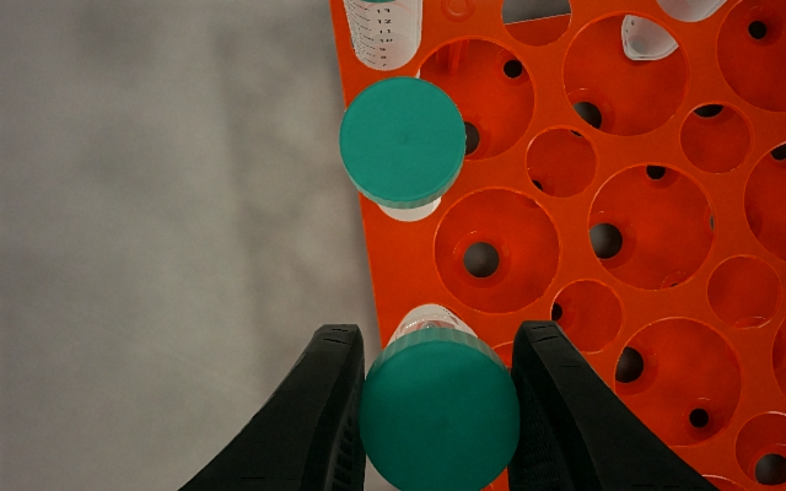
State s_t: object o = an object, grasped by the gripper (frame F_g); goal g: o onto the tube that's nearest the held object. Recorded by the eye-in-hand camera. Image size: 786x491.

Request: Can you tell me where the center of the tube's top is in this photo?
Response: [434, 364]
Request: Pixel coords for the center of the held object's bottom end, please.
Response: [438, 402]
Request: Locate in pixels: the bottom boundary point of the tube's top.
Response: [434, 417]
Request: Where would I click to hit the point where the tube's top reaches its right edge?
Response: [486, 364]
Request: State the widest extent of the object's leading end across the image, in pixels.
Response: 154 px
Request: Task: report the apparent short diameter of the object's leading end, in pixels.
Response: 151 px
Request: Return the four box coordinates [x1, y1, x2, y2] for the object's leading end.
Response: [361, 326, 515, 478]
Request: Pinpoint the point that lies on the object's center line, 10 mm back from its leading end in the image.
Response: [439, 421]
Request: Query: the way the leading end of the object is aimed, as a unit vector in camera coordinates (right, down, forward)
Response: [0.03, -0.06, 1.00]
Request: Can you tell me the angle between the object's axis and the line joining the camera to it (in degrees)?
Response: 14°
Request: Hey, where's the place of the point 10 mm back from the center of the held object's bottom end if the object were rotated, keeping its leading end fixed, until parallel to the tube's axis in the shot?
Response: [439, 412]
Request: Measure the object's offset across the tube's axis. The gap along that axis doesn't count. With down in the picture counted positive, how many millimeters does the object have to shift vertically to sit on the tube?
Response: -3.7 mm
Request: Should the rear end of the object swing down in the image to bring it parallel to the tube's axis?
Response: No
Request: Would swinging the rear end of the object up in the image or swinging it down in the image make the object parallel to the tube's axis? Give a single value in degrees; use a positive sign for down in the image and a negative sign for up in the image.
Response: -7
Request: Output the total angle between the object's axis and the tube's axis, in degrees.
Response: 7°
